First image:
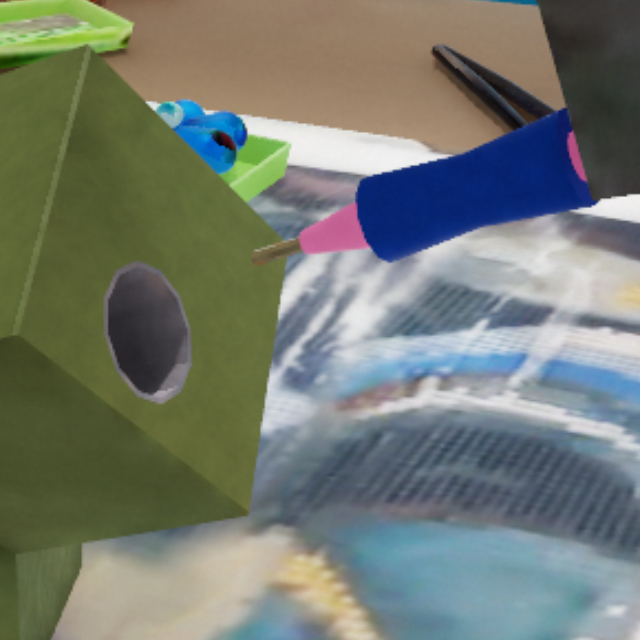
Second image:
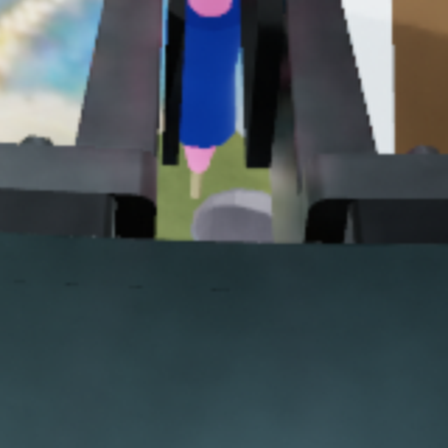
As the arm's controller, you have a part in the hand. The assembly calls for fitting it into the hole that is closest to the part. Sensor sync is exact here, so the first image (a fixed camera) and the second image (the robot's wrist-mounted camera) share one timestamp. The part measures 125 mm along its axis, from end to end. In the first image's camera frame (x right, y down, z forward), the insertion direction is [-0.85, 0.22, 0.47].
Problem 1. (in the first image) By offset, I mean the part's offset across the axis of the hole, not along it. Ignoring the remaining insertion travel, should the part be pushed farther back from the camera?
No.

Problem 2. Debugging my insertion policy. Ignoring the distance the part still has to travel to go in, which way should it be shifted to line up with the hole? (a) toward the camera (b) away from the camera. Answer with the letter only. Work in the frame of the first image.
a

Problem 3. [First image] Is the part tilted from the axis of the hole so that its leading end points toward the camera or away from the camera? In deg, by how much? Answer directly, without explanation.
1° away

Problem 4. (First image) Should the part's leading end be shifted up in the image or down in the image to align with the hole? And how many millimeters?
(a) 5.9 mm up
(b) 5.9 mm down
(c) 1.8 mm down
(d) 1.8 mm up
b

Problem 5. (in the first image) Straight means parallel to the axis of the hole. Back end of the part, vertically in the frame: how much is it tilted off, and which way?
3°, up

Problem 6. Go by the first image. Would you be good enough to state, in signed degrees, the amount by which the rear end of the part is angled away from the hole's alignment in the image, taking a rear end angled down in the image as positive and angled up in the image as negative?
-3°
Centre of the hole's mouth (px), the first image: (149, 331)
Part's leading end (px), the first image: (254, 258)
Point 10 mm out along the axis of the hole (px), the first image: (212, 316)
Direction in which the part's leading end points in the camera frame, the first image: [-0.83, 0.27, 0.49]
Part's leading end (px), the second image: (196, 194)
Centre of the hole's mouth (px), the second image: (243, 228)
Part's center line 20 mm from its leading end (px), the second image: (201, 117)
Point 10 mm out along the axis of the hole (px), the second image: (247, 191)
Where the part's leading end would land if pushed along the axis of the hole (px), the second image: (192, 243)
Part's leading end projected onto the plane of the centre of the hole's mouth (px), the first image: (170, 280)

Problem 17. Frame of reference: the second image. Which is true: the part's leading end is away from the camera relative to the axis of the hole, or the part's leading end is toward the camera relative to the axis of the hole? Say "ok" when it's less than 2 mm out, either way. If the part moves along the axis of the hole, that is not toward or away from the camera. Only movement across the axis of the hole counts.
Toward

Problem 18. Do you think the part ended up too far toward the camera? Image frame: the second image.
Yes
